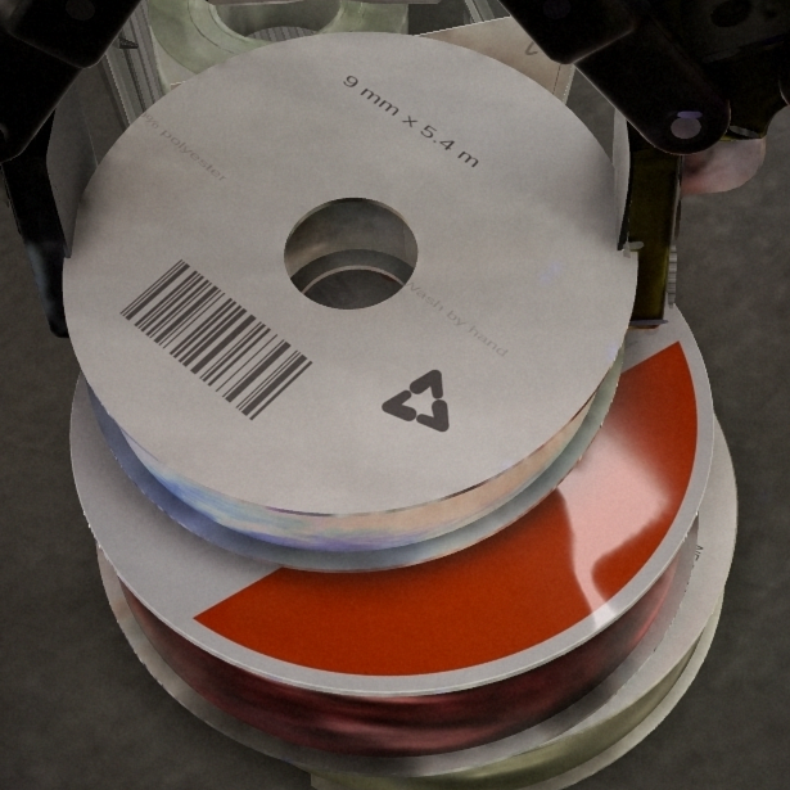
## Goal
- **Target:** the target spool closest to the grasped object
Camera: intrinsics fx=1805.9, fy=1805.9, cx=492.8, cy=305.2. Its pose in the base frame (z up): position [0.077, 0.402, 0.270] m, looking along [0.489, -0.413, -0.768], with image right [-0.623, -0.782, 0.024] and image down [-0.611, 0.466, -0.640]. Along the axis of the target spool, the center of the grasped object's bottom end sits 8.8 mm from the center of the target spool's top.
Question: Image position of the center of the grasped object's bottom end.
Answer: (355, 322)
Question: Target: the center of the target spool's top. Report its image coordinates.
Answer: (394, 401)
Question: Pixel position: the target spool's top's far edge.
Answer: (382, 169)
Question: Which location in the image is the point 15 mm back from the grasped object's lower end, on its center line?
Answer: (348, 269)
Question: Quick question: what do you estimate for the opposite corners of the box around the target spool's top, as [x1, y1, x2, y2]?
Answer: [70, 170, 712, 690]
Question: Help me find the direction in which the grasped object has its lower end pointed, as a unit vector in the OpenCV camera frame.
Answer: [0.00, 0.53, 0.85]
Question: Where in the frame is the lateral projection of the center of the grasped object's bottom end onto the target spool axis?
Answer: (393, 366)
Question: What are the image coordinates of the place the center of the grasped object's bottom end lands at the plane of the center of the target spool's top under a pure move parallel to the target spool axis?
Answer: (357, 358)
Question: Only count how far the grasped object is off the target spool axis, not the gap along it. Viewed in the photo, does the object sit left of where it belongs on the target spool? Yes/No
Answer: Yes
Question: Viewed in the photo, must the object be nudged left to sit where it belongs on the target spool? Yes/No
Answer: No
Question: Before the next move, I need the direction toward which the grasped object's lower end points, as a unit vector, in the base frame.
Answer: [0.09, -0.11, -0.99]
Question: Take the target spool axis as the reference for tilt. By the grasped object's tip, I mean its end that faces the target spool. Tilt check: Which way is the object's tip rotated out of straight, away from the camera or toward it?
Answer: The tip is rotated 7.9° away from the camera.
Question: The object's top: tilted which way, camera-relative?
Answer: Toward the camera.
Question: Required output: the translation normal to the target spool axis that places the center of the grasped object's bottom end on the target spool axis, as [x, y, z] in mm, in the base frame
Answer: [-10.3, 0.4, 0.0]
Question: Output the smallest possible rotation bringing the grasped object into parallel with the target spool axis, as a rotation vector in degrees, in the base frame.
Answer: [6, 5, 0]
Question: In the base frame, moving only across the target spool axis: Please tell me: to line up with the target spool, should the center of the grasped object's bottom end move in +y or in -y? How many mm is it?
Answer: 0 mm
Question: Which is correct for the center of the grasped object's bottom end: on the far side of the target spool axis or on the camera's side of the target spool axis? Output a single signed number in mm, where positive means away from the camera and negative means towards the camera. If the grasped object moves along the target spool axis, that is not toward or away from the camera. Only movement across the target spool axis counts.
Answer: 9
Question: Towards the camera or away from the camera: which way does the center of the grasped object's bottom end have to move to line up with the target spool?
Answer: towards
